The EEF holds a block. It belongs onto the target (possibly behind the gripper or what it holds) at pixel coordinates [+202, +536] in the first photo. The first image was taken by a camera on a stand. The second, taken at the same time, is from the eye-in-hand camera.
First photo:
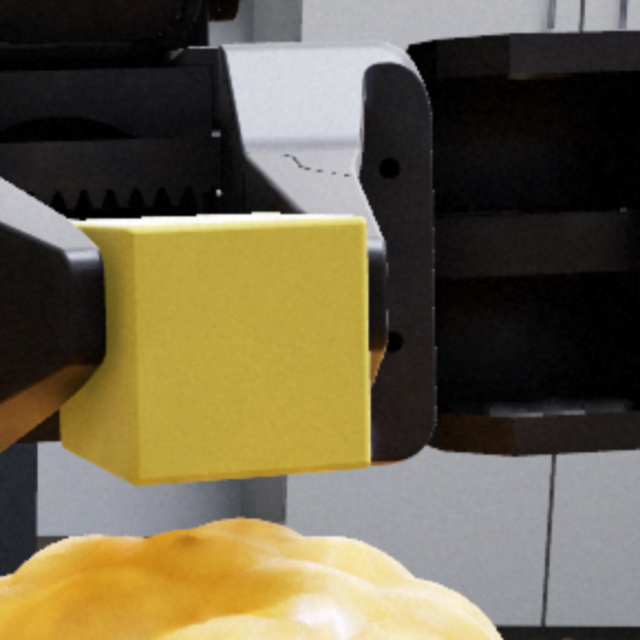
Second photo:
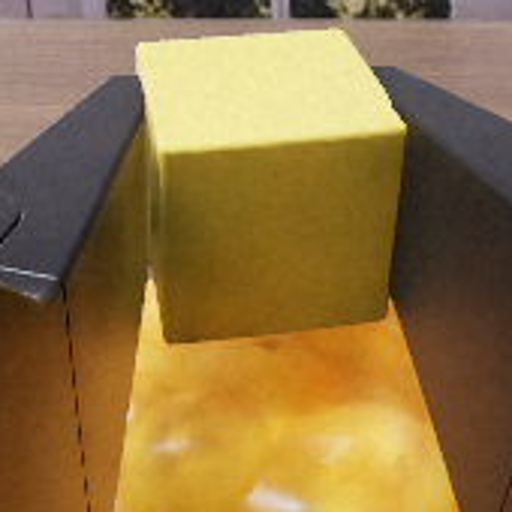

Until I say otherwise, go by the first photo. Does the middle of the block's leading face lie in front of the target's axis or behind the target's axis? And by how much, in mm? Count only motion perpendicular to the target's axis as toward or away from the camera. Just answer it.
2.8 mm in front
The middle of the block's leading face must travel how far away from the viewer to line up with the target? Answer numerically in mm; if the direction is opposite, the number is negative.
2.8
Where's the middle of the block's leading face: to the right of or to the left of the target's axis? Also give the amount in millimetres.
0.4 mm right
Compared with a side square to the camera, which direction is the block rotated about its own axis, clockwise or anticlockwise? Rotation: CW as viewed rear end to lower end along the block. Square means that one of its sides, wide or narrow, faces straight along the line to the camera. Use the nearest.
anticlockwise
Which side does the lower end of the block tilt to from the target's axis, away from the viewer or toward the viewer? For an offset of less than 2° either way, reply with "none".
toward
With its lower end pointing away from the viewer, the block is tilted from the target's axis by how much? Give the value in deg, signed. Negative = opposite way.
-6.7
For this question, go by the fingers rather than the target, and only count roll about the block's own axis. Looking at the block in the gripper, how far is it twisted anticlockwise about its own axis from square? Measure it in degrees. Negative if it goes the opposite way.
5.4
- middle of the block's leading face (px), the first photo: (207, 458)
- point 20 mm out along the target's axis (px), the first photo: (206, 351)
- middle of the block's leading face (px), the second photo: (257, 268)
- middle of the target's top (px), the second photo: (255, 348)
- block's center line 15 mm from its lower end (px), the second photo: (260, 159)
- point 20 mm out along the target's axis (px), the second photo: (256, 198)
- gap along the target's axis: 9.4 mm
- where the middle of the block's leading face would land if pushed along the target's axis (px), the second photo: (256, 334)
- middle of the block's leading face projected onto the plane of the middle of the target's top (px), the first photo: (205, 546)
